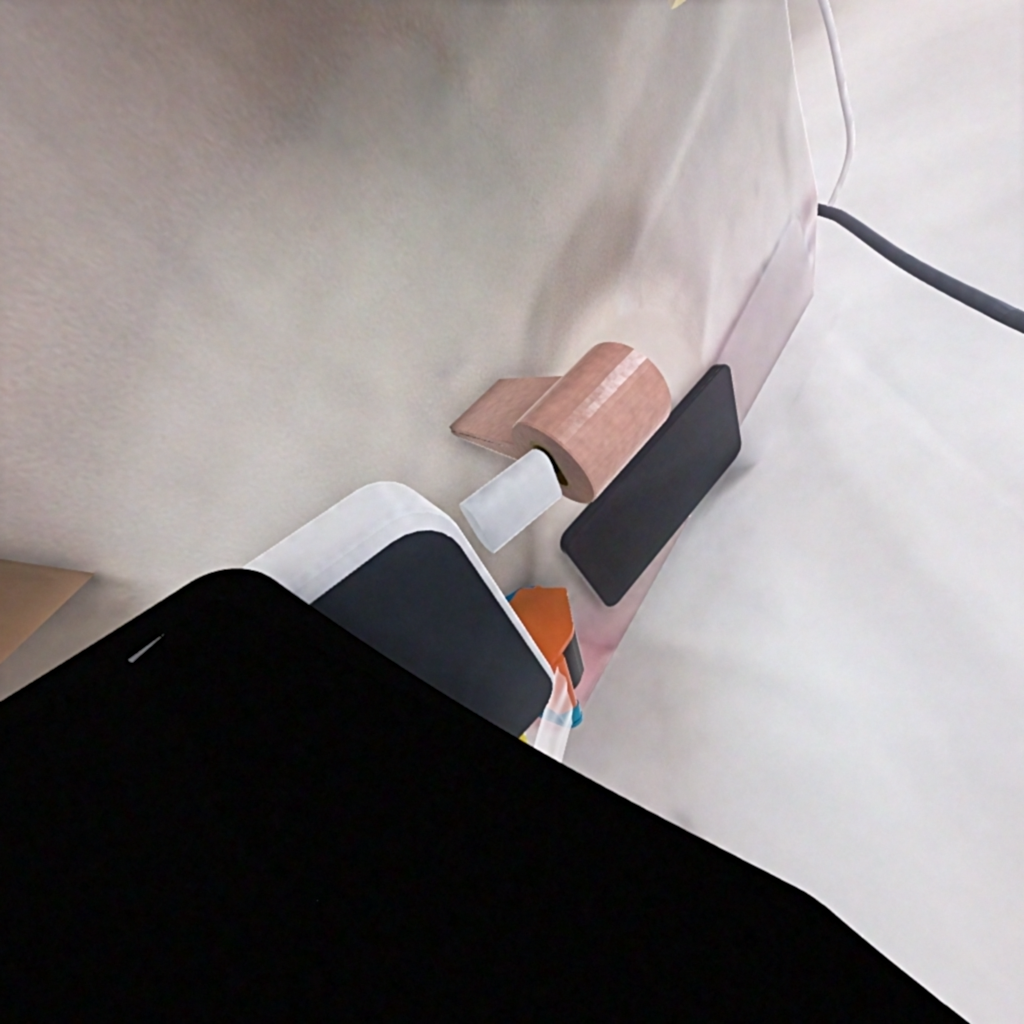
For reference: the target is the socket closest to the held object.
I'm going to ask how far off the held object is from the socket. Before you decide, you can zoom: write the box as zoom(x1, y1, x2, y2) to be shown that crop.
zoom(280, 350, 610, 680)
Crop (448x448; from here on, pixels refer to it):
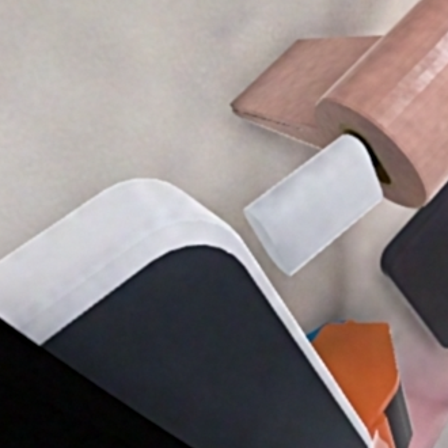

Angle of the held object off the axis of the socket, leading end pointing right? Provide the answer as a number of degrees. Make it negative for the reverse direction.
7

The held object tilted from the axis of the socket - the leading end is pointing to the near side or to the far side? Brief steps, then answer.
If it were straight, the held object would be seen about 71° from end-on
It's seen about 64° from end-on
Its rear end leans 71 - 64 = 7° to the near side, so its leading end points to the far side
=> far side

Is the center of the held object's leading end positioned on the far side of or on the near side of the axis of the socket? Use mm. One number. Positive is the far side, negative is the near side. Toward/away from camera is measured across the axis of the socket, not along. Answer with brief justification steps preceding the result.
Leading end at x=362, y=168, socket at x=367, y=157
Gap along the axis ≈ 4.9 mm
Pushed straight in, it lands at x=380, y=149
Its miss has a component of 14.9 px to the near side
Scale that way ≈ 1.94 px/mm
Offset = 14.9 / 1.94 = 7.7 mm
=> -7.7

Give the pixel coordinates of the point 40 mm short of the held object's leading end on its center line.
x=175, y=320

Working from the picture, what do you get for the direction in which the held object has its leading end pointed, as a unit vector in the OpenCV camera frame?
[0.74, -0.61, 0.30]

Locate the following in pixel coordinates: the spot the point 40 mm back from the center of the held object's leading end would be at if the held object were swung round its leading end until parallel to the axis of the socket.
x=199, y=340

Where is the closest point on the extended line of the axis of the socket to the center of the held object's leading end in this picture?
x=351, y=175
